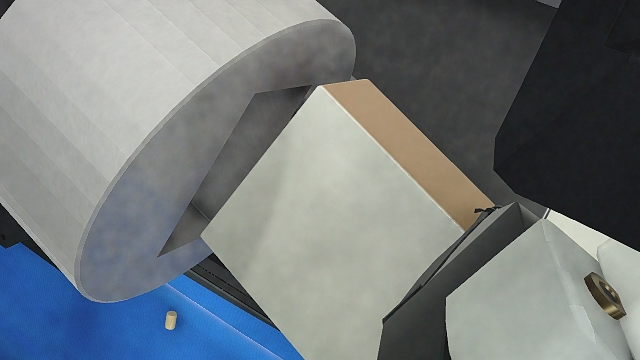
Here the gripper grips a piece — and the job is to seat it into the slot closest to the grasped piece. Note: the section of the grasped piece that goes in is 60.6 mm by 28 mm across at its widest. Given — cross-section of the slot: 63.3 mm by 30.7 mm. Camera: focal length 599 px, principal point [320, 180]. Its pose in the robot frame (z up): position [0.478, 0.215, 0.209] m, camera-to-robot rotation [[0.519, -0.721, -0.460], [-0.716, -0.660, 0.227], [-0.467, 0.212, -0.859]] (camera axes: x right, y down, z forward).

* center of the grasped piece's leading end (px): [281, 157]
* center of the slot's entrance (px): [233, 171]
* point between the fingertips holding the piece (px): [416, 297]
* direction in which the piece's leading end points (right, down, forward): [-0.66, -0.73, 0.20]
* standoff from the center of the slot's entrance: 10.3 mm
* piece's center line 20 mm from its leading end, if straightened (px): [332, 204]
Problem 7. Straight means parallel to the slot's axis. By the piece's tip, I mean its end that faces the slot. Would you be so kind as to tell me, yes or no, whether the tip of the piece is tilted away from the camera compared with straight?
No
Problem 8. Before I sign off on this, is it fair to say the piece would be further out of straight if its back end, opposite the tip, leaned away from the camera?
Yes
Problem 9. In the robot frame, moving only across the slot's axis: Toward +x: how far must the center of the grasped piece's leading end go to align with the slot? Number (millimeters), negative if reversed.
-14.9
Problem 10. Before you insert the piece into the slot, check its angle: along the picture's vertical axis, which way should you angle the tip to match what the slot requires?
Down
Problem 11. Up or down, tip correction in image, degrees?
Down 5°
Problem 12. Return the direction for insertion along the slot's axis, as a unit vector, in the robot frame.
[0.00, 1.00, 0.00]
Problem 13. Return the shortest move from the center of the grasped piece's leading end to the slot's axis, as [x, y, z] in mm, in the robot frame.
[-14.9, 0.0, -0.2]
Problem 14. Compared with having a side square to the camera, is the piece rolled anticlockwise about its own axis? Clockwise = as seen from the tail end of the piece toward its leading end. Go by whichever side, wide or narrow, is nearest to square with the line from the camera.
yes
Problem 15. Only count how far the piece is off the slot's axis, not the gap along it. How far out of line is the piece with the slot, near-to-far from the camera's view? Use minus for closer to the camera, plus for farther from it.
-7.9 mm
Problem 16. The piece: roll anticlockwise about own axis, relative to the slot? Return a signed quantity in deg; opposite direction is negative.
0
